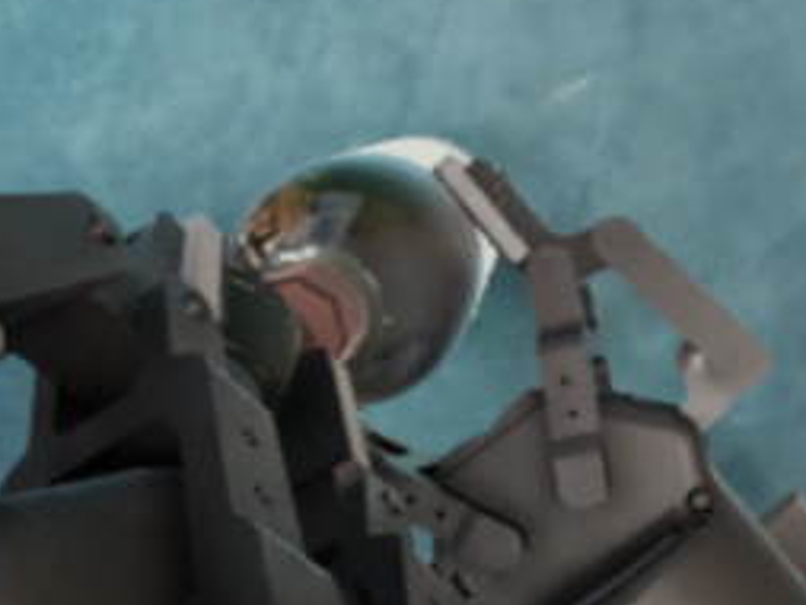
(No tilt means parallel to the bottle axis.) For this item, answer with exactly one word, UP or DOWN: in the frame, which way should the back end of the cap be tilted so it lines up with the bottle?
UP
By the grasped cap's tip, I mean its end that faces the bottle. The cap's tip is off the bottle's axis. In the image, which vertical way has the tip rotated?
Up
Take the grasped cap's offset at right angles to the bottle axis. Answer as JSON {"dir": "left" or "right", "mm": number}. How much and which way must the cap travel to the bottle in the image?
{"dir": "right", "mm": 8}
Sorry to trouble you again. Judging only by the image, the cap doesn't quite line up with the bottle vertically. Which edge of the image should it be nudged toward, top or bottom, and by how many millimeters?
Bottom, 5 mm
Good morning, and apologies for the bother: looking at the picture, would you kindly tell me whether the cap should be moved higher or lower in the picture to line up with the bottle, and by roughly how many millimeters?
Lower, by 5 mm
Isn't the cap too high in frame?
Yes
